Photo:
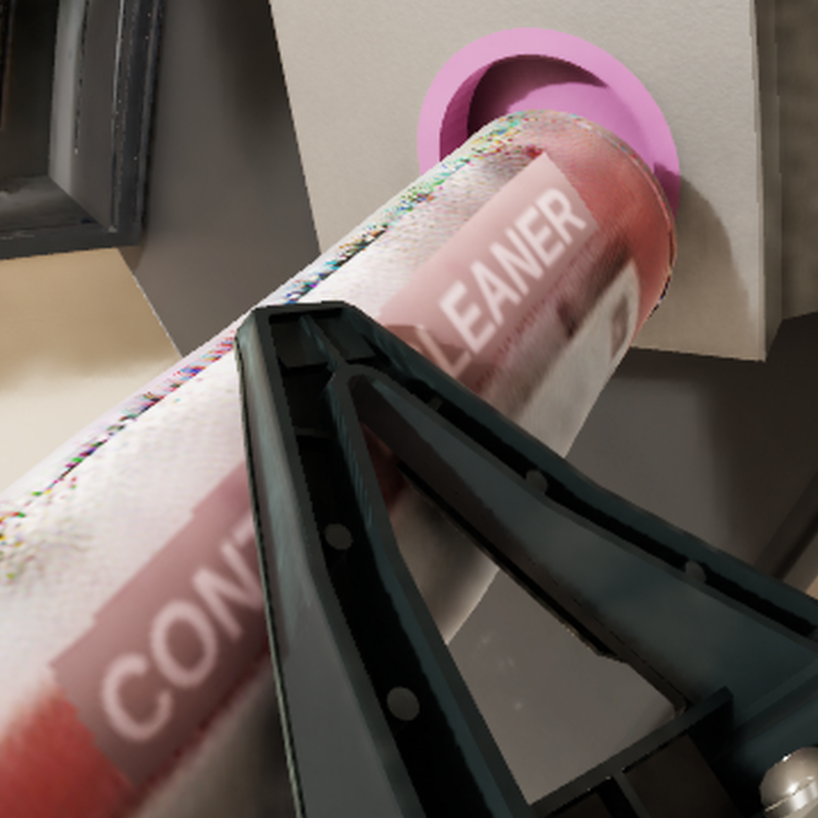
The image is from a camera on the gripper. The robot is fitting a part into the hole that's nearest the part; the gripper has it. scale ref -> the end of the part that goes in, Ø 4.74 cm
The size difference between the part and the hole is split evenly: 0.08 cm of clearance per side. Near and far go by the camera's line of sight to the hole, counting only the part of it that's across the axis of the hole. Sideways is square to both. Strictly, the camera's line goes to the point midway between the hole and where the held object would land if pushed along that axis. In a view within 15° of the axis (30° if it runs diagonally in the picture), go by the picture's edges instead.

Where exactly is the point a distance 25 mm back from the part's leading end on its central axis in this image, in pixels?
[503, 287]

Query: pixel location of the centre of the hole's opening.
[542, 169]

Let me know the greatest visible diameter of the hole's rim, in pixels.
236

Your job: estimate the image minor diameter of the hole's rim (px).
199

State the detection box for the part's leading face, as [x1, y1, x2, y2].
[449, 108, 678, 339]

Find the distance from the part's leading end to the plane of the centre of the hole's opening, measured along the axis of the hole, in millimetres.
19.8

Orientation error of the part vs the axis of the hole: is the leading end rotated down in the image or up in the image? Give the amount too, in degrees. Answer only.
0°

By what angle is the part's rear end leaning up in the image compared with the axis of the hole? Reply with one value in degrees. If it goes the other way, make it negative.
0

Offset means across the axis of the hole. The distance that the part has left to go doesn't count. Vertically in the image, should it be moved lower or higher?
Higher

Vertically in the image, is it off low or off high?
Low

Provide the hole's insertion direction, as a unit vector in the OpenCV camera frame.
[0.44, -0.47, 0.76]

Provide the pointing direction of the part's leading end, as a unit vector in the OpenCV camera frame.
[0.44, -0.47, 0.76]

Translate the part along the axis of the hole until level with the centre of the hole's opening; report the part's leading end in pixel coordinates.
[595, 190]

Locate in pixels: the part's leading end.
[559, 228]

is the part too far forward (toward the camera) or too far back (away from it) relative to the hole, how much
too far forward, 5.4 mm
